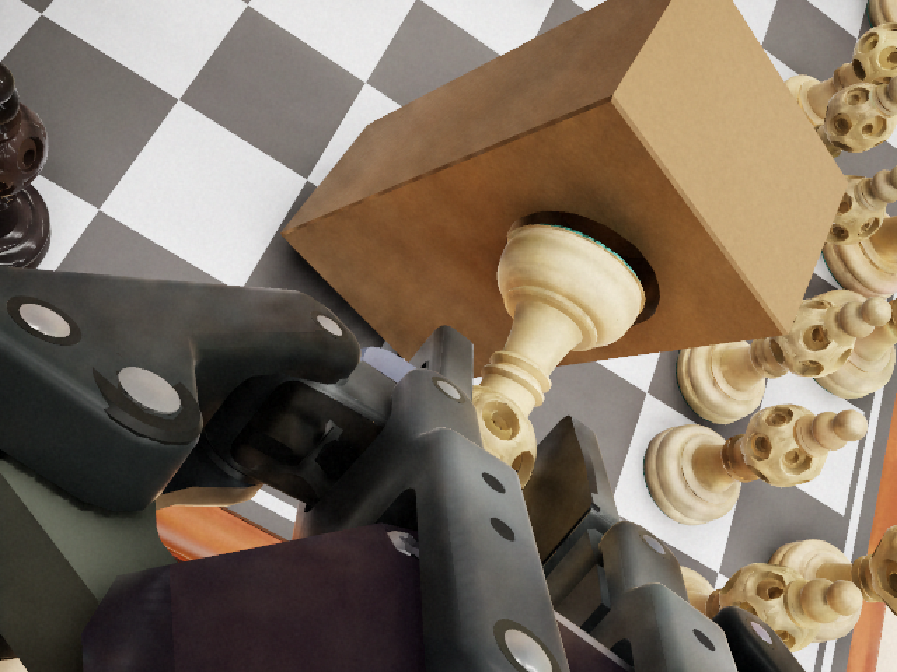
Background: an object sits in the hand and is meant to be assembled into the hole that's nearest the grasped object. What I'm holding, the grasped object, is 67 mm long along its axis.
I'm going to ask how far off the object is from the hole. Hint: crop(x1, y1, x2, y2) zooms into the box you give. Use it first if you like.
crop(400, 60, 880, 540)
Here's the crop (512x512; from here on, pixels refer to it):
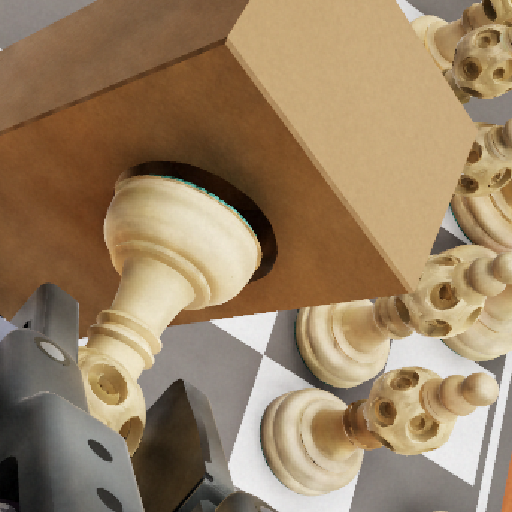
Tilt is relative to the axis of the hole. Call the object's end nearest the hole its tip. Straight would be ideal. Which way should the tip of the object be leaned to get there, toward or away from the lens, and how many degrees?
Away from the lens, 8.0°
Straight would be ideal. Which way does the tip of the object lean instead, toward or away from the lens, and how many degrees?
Toward the lens, 8.0°
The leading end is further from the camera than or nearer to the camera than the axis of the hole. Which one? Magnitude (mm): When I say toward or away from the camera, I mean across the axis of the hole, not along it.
5.3 mm nearer
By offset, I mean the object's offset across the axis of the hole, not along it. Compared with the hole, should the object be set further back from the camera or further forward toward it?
Further back
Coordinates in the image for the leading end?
(188, 223)
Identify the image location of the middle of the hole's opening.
(192, 227)
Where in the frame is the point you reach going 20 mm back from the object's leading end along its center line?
(139, 312)
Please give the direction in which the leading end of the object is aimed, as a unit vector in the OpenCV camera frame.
[0.48, -0.80, 0.37]
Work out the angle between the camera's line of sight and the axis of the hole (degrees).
53.4
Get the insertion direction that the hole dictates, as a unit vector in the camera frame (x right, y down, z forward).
[0.46, -0.74, 0.49]
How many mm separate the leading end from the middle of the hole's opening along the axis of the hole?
3.6 mm
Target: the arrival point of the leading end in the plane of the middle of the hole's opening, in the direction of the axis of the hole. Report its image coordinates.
(196, 210)
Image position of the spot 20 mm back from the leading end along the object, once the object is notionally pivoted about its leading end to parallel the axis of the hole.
(142, 305)
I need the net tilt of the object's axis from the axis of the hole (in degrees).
8.0
